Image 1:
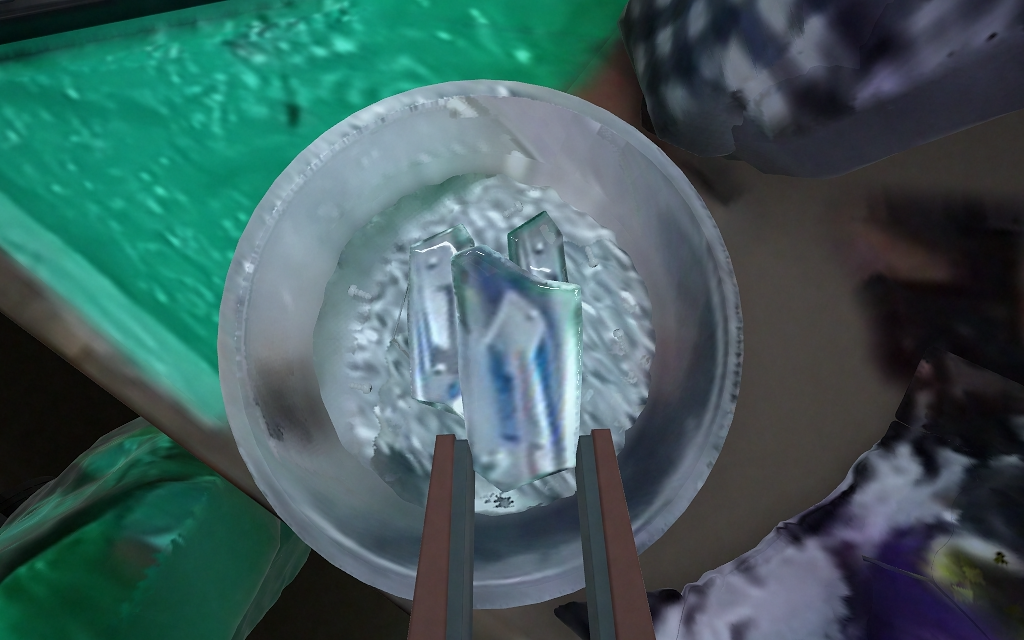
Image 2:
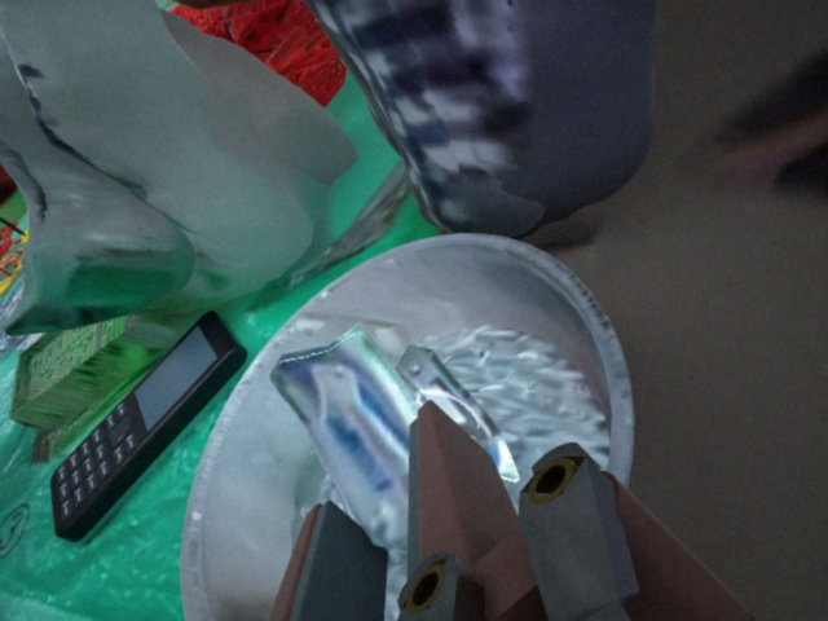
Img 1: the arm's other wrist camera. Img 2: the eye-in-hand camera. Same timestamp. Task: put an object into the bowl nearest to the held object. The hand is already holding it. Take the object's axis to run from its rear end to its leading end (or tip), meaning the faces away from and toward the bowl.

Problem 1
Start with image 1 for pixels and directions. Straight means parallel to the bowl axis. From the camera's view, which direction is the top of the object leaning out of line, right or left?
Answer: Left
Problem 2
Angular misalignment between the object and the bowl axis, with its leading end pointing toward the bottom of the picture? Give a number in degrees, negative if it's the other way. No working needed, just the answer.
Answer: -16
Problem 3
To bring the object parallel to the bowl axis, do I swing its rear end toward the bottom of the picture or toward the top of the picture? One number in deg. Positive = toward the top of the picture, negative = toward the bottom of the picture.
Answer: 16
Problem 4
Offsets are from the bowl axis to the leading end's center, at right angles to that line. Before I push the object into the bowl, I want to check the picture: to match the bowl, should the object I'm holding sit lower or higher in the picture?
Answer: higher
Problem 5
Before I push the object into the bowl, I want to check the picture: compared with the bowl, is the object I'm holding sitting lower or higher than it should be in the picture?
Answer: lower
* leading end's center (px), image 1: [519, 390]
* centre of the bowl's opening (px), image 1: [492, 332]
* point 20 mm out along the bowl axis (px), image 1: [497, 328]
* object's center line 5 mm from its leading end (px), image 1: [520, 397]
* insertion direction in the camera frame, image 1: [-0.09, 0.08, 0.99]
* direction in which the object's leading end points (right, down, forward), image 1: [-0.01, -0.20, 0.98]
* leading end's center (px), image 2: [375, 442]
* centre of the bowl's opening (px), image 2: [370, 434]
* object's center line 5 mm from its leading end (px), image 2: [364, 439]
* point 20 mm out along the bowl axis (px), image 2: [326, 402]
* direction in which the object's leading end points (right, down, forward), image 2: [0.47, 0.33, 0.82]
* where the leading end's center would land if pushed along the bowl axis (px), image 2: [403, 463]
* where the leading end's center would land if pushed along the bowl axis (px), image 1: [514, 388]
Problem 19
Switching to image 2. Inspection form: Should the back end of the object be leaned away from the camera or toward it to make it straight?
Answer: The back end should be leaned 13° away from the camera.
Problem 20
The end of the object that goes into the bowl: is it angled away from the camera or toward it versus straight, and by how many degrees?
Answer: Away from the camera, 13°
